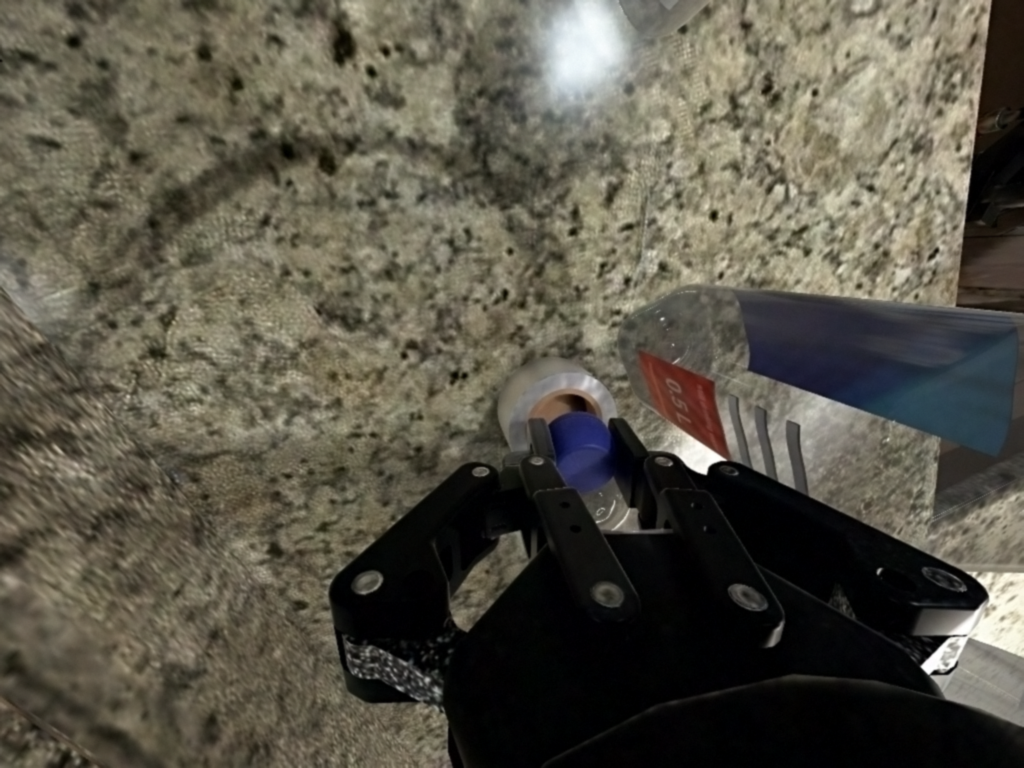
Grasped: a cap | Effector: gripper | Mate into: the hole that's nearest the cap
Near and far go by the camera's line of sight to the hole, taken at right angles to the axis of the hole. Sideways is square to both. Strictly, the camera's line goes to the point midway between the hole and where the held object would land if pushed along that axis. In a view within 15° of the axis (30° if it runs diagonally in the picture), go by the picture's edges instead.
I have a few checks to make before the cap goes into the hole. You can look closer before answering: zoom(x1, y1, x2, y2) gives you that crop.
zoom(480, 350, 640, 510)
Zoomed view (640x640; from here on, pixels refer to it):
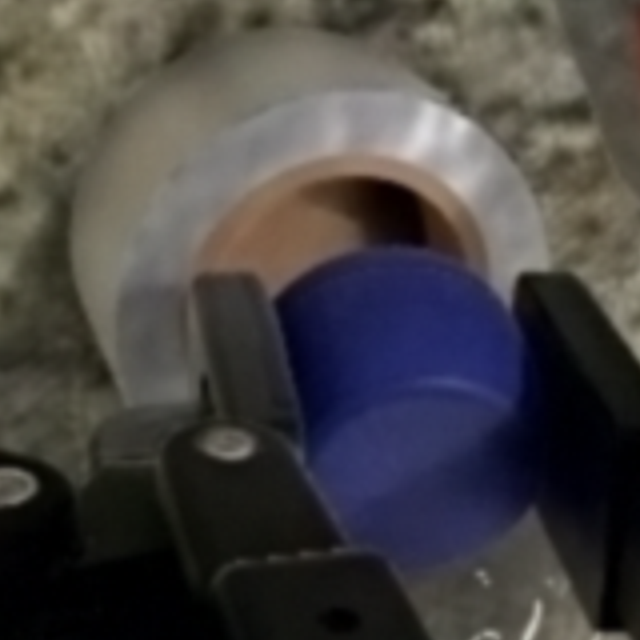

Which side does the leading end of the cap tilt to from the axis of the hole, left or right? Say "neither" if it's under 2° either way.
Right

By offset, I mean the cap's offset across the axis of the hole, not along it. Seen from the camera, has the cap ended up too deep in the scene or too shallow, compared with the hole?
Too shallow

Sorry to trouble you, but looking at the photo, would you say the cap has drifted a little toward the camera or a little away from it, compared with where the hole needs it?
toward

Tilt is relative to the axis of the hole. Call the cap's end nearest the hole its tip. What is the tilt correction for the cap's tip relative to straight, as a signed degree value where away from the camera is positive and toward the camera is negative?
+2.8°

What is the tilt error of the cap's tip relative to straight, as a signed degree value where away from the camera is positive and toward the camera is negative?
-2.8°
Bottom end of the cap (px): (377, 348)
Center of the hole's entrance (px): (338, 308)
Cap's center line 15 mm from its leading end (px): (402, 437)
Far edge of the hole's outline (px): (412, 398)
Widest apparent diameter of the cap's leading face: 265 px
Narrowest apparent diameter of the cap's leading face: 205 px
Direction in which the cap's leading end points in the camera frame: [-0.04, -0.50, 0.87]

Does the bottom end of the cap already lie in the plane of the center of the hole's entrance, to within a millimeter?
No
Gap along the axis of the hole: 14.8 mm
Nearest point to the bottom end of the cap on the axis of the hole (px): (382, 362)
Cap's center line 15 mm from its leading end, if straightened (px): (429, 412)
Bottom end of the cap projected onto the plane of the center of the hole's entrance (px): (333, 295)
